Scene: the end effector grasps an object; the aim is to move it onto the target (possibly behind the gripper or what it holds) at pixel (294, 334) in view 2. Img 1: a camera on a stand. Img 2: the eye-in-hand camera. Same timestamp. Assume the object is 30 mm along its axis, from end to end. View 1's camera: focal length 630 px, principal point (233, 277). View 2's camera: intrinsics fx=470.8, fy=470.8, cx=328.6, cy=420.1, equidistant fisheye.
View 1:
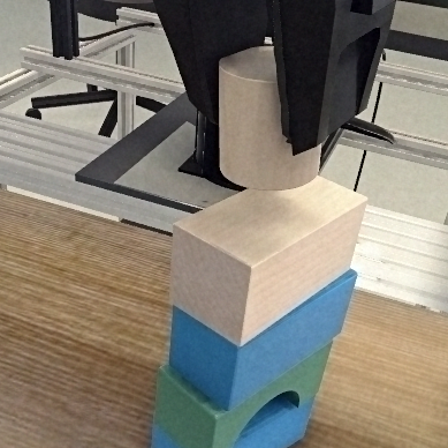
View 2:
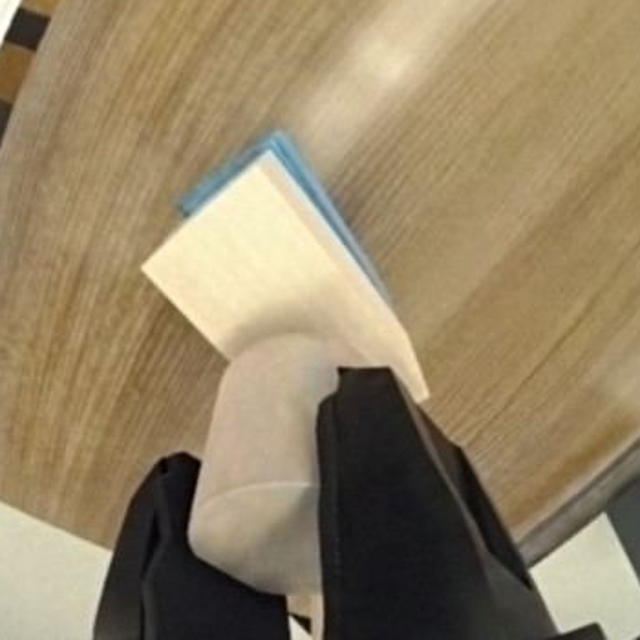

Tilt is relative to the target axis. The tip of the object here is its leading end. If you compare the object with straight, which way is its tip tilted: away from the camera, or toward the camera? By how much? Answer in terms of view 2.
Toward the camera, 5 degrees
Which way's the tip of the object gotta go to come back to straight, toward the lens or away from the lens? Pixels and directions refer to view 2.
Away
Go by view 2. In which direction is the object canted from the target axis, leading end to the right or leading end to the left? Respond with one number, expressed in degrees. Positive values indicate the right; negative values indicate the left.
1
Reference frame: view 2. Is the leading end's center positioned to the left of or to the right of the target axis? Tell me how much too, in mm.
1.9 mm right
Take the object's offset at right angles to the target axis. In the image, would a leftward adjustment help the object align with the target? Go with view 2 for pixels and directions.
Yes
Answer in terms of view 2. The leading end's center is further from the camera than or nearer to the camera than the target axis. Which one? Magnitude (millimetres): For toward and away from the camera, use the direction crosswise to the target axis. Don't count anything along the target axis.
5.0 mm further
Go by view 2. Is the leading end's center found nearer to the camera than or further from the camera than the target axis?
further
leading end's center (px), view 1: (269, 167)
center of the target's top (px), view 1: (277, 208)
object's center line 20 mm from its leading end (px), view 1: (272, 99)
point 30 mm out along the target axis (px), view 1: (292, 115)
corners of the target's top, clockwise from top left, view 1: (172, 221), (296, 164), (369, 197), (251, 268)
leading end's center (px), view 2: (301, 400)
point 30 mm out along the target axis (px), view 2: (288, 433)
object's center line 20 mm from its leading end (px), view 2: (297, 491)
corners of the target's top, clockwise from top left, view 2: (135, 266), (256, 163), (433, 399), (322, 459)
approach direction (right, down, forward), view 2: [-0.03, -0.62, 0.78]
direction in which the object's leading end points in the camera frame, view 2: [-0.01, -0.69, 0.72]
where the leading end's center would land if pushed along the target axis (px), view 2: (302, 356)
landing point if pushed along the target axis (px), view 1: (262, 211)
